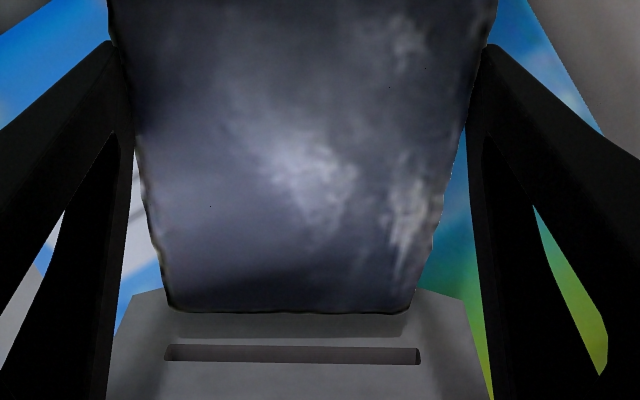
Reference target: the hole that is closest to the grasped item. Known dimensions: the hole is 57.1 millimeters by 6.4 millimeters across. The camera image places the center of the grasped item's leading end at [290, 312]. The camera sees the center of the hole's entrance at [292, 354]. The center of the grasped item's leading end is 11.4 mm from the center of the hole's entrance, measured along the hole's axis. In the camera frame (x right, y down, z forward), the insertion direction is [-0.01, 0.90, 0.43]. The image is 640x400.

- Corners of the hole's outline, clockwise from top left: [168, 343], [418, 347], [421, 365], [162, 360]
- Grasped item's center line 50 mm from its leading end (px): [292, 139]
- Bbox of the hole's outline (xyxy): [162, 343, 421, 365]
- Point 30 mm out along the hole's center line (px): [291, 235]
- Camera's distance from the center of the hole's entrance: 17.6 cm
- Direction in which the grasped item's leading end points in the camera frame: [-0.03, 0.69, 0.72]
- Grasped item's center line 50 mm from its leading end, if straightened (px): [288, 90]
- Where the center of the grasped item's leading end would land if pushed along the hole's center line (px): [291, 355]
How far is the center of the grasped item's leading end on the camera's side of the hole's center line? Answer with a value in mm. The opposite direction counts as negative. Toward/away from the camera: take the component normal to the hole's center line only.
0.4
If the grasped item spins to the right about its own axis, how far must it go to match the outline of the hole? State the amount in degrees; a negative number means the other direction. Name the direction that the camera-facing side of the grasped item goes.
-3
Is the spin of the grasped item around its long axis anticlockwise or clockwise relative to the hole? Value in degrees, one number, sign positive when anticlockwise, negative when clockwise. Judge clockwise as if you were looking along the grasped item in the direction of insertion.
3
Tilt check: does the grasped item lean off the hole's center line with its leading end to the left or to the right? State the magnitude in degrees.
Left, 1°
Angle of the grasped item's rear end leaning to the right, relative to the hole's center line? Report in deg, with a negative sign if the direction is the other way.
1
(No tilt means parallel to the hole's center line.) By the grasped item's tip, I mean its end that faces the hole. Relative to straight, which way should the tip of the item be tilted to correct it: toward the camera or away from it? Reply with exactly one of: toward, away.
toward
